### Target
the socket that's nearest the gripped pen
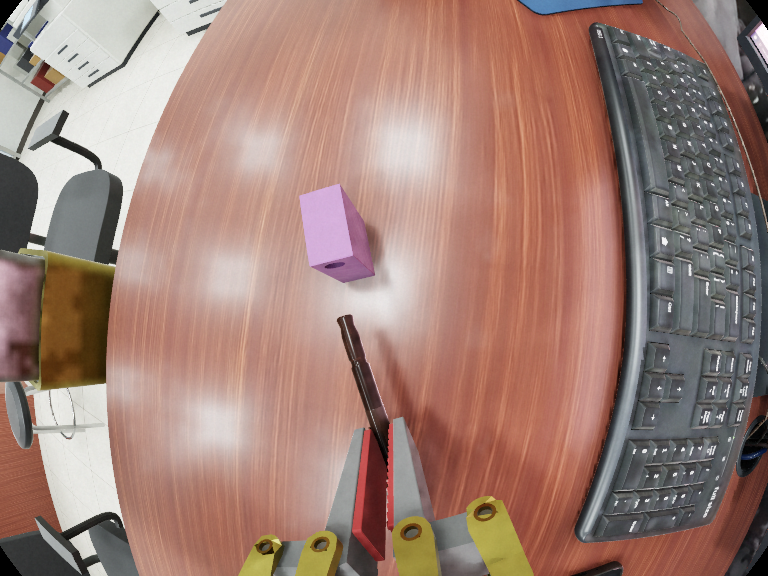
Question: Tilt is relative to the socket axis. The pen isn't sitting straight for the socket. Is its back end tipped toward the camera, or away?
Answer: Toward

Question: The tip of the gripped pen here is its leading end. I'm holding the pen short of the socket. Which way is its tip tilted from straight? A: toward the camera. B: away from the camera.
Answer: B

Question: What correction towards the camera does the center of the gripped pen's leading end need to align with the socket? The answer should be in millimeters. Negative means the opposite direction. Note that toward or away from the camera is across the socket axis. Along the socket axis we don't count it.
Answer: 0

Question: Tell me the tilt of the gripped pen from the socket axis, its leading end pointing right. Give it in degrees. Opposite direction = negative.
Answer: -6.1

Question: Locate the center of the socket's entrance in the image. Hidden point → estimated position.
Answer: x=334, y=265

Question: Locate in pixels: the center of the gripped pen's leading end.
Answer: x=344, y=316

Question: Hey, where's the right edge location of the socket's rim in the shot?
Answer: x=345, y=263

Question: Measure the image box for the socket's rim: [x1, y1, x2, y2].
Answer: [324, 262, 345, 268]

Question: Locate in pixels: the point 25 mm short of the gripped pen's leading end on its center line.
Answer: x=360, y=368

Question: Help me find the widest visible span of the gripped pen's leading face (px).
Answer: 18

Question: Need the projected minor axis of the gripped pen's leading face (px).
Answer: 3

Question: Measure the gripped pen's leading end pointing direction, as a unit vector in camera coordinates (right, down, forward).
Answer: [-0.31, -0.93, 0.19]

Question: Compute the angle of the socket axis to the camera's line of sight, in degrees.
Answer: 76.1

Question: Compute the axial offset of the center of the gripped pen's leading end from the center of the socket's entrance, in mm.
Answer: 25

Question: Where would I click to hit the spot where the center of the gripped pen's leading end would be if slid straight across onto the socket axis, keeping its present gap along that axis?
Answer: x=344, y=316

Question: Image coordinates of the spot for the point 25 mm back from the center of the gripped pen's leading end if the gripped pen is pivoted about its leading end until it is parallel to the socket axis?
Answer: x=355, y=369

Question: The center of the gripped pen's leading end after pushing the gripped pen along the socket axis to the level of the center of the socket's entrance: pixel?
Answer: x=334, y=265
